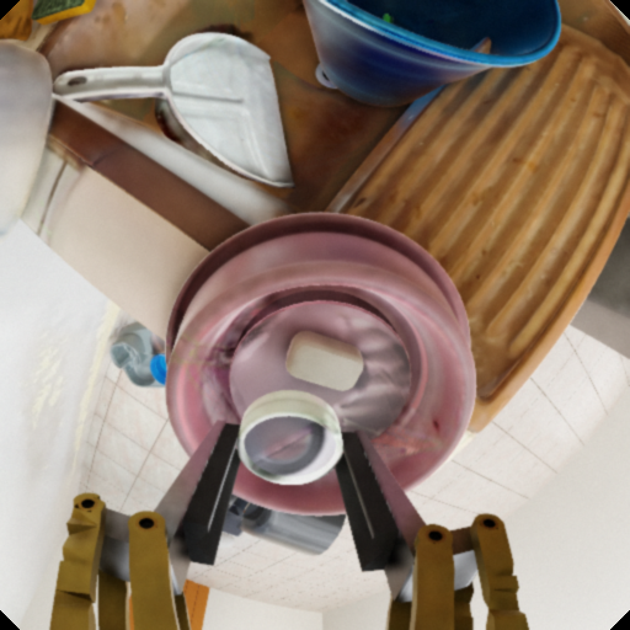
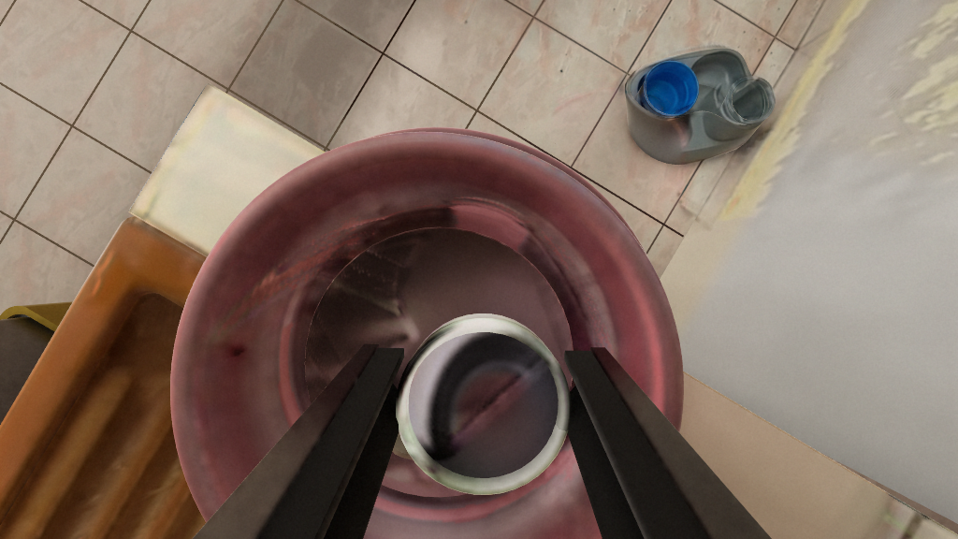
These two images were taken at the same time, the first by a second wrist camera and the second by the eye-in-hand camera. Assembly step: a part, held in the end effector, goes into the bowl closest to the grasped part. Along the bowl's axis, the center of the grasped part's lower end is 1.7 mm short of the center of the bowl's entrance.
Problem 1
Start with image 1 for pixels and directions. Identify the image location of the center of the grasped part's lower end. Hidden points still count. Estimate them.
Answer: (290,429)
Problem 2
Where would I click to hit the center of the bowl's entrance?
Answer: (324,432)
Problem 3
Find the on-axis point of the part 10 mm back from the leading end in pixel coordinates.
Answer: (290,443)
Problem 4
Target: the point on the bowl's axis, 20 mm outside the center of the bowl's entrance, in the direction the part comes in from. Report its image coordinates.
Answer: (326,460)
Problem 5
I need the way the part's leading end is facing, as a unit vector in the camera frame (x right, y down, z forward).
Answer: [-0.05, -0.30, 0.95]
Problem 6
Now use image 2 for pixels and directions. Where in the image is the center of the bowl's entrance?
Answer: (430,382)
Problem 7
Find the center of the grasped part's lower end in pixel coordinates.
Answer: (482,389)
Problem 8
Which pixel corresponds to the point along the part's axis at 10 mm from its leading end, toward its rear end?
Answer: (483,400)
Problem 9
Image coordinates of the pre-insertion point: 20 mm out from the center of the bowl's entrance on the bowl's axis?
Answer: (421,405)
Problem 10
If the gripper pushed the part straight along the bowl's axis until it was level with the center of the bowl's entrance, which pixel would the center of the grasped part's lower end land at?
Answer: (482,387)
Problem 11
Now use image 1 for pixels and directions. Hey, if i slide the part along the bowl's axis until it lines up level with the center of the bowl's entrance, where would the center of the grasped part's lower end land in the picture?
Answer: (290,427)
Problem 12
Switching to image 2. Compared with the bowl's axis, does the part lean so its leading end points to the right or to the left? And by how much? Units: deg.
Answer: 1° right
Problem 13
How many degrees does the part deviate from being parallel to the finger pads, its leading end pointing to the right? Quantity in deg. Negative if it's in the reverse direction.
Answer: 0
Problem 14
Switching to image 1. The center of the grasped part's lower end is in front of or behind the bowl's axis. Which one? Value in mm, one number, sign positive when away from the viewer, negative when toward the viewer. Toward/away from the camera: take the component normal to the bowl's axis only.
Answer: -3
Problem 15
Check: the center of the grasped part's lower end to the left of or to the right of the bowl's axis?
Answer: Left
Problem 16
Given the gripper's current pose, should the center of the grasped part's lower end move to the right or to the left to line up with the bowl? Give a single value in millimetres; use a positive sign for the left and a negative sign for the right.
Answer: -17
